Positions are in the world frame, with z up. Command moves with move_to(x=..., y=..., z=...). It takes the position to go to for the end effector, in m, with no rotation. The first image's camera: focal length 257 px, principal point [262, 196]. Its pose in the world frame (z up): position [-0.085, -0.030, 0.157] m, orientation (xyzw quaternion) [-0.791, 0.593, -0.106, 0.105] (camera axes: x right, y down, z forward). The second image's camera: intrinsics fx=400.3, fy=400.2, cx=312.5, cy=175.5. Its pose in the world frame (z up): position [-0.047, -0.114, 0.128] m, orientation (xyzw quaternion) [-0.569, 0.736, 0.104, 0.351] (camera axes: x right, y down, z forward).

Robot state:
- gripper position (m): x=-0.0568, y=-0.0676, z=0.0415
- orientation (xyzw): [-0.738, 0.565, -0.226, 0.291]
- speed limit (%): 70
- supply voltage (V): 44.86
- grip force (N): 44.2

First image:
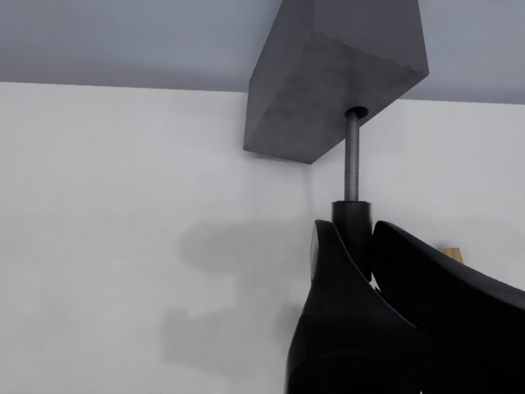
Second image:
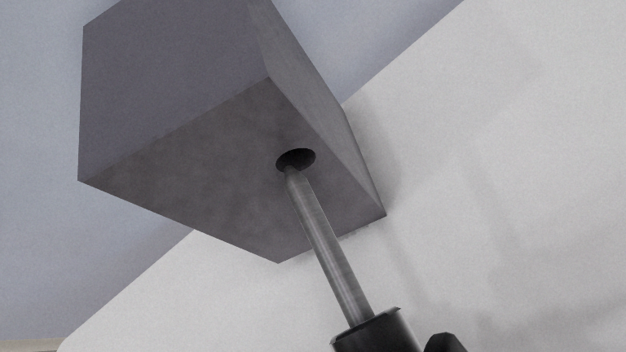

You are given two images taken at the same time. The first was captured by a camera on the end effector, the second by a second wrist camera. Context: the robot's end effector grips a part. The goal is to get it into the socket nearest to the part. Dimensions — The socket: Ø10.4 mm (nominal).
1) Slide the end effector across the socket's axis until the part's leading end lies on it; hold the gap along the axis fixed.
move_to(x=-0.0563, y=-0.0697, z=0.0404)

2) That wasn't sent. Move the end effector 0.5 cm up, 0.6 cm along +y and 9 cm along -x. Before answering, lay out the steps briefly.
Now at x=-0.0568, y=-0.0676, z=0.0415
Move by x=-0.0900, y=0.0060, z=0.0050
x: -0.0568 - 0.0900 = -0.1468
y: -0.0676 + 0.0060 = -0.0616
z: 0.0415 + 0.0050 = 0.0465
Answer: move_to(x=-0.1468, y=-0.0616, z=0.0465)
